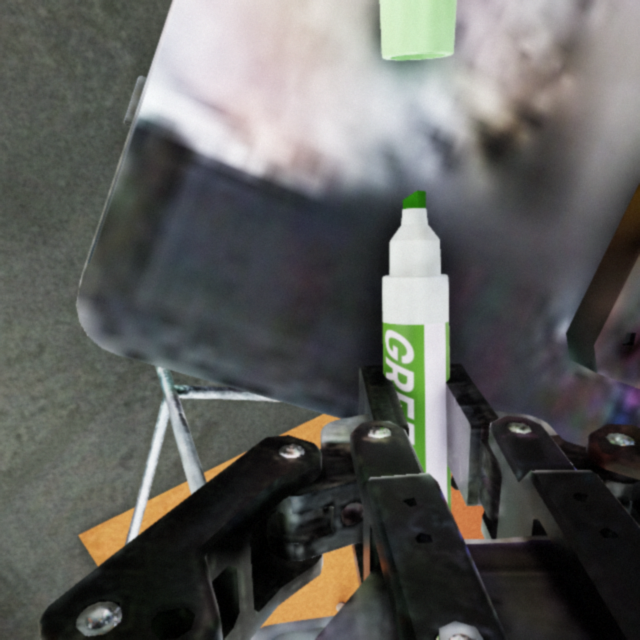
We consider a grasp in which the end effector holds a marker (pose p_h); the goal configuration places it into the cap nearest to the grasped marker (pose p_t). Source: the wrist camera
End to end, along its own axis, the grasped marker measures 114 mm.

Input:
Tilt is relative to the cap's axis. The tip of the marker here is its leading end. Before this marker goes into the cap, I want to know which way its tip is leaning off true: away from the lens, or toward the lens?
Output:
Away from the lens
